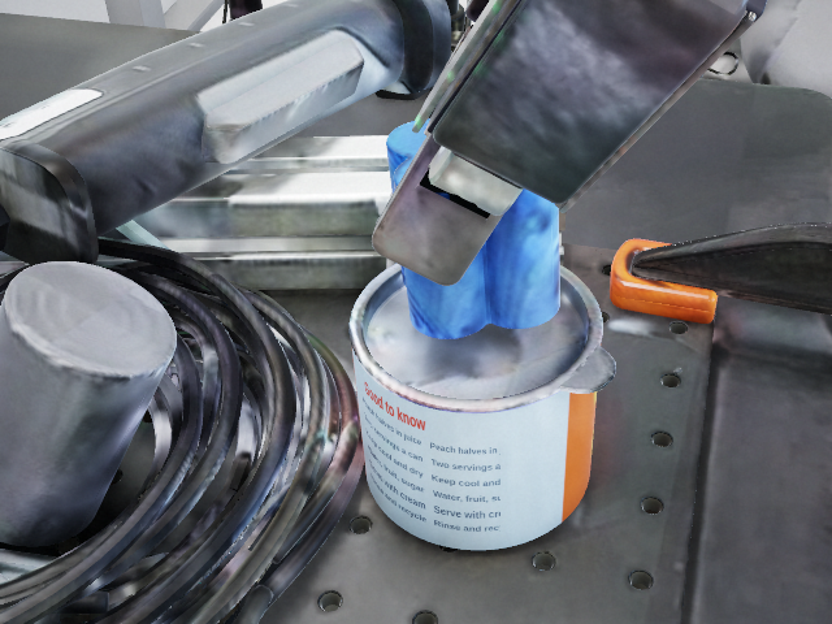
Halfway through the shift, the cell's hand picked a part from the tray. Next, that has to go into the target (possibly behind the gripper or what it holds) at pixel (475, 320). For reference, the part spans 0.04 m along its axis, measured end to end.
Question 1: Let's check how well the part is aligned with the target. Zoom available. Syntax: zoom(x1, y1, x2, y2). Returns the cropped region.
zoom(310, 140, 750, 580)
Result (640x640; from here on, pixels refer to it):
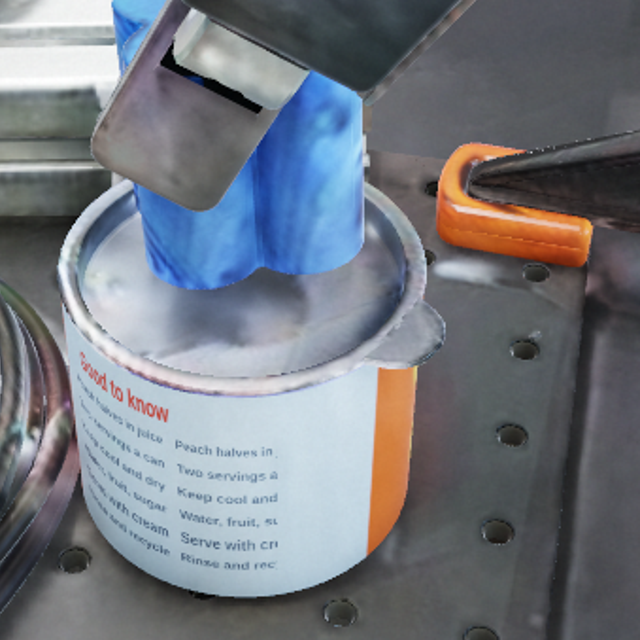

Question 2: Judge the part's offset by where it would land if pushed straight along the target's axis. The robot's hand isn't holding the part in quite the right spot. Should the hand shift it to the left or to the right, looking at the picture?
It should shift it to the left.

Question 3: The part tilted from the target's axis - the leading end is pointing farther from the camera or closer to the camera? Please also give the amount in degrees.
Closer, 3.2 degrees

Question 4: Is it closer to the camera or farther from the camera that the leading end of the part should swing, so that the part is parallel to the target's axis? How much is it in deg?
Farther, 3.2 degrees

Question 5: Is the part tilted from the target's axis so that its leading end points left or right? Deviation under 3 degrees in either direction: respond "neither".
Right

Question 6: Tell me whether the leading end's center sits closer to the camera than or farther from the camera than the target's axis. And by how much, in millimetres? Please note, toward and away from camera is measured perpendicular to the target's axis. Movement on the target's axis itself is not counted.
Farther, 0.3 mm

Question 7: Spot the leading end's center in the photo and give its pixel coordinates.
(246, 218)

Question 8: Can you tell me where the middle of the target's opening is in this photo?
(240, 261)

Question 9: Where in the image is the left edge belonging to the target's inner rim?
(77, 261)

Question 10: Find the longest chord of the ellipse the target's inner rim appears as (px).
327 px

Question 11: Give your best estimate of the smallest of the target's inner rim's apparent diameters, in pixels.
212 px

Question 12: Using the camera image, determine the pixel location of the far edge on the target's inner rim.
(241, 163)

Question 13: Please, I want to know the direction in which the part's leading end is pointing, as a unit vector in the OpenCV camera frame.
[0.09, 0.80, 0.59]

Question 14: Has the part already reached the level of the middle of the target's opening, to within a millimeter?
No

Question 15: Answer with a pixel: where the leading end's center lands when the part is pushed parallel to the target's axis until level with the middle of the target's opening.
(246, 260)
